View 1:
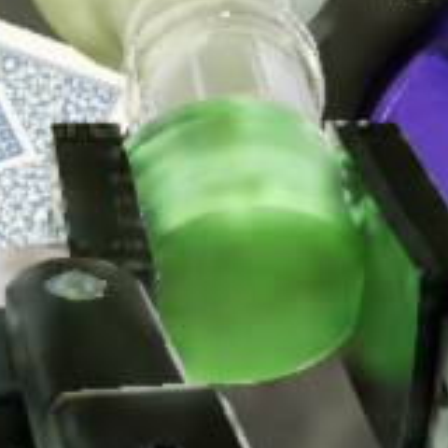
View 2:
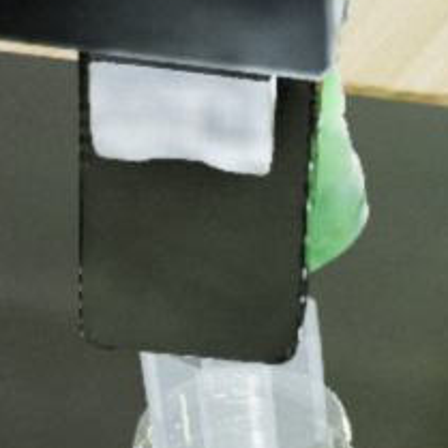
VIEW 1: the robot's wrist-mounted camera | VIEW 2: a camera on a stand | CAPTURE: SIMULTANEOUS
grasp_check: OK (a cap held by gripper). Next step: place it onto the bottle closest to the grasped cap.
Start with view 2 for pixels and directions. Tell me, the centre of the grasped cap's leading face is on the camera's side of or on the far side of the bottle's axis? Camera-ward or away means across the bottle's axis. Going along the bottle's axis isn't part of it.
Far side
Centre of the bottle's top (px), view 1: (239,164)
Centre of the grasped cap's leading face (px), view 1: (220,187)
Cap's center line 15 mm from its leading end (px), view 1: (240,284)
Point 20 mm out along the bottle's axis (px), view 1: (265,267)
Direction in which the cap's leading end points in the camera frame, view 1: [0.00, -0.61, 0.79]
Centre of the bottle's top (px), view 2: (229,325)
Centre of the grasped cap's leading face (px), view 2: (252,232)
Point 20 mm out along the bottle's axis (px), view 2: (210,157)
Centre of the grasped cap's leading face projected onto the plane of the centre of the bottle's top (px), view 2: (260,308)
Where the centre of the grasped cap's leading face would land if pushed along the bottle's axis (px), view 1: (210,142)
